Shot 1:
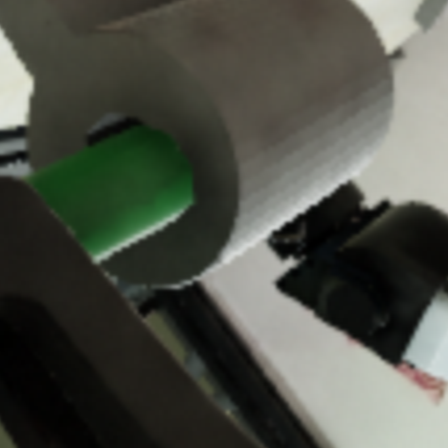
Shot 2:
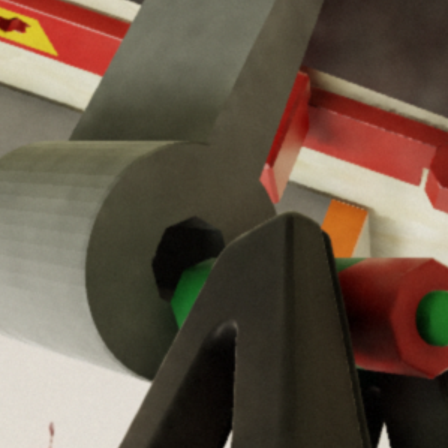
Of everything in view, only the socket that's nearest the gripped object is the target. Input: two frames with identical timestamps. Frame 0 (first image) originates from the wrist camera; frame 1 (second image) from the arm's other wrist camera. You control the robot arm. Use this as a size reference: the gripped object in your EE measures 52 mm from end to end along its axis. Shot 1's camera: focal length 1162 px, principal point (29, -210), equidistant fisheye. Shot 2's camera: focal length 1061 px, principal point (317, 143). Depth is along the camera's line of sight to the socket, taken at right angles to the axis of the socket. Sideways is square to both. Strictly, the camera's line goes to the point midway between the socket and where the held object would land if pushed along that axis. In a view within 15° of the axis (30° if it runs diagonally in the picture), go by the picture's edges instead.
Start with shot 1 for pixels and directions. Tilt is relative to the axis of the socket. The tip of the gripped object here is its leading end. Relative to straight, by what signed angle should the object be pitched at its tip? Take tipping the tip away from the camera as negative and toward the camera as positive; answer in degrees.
-9°
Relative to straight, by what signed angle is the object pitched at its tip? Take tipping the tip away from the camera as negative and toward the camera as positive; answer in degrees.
+9°
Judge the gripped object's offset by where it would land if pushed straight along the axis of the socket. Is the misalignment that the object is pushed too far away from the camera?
No
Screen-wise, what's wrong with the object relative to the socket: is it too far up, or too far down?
It's too far down on the screen.
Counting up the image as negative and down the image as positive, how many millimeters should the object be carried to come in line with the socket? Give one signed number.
-3 mm
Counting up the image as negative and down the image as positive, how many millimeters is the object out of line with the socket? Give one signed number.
+3 mm
